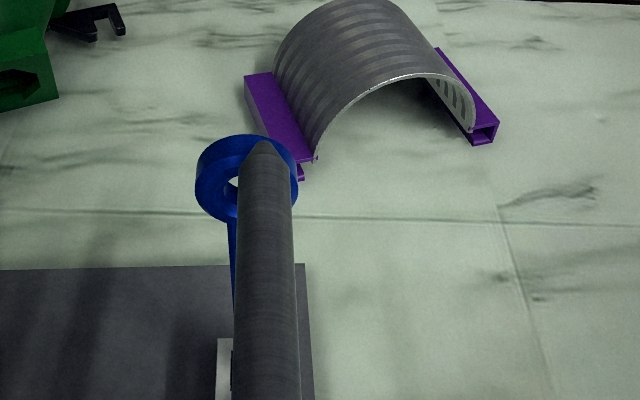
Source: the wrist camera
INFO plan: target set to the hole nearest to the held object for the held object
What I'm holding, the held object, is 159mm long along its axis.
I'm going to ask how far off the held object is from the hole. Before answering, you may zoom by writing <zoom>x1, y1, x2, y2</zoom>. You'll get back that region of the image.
<zoom>180, 0, 500, 320</zoom>
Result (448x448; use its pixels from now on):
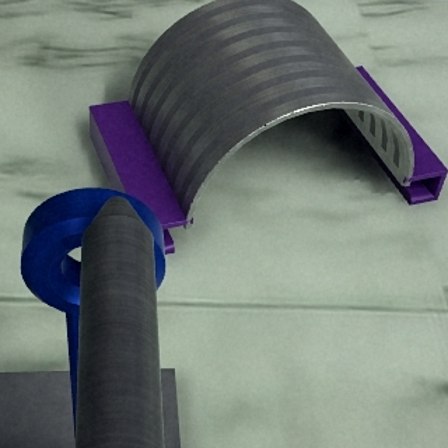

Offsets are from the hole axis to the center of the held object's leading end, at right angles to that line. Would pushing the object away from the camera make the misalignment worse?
No

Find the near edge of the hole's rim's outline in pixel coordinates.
[93, 246]

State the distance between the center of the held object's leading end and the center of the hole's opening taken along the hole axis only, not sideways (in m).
0.001 m

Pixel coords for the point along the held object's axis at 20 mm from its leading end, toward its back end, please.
[118, 289]

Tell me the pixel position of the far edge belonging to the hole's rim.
[94, 305]

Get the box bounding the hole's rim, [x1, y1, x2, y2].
[51, 247, 135, 304]

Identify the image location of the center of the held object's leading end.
[117, 204]

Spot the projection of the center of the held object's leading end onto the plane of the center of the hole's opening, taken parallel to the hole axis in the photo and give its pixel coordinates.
[117, 200]

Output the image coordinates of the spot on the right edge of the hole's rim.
[136, 276]

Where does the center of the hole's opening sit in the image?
[93, 277]

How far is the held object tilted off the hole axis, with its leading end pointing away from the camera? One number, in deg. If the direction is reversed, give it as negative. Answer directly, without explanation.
0

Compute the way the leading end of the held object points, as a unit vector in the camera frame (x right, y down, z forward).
[-0.07, -0.73, 0.68]
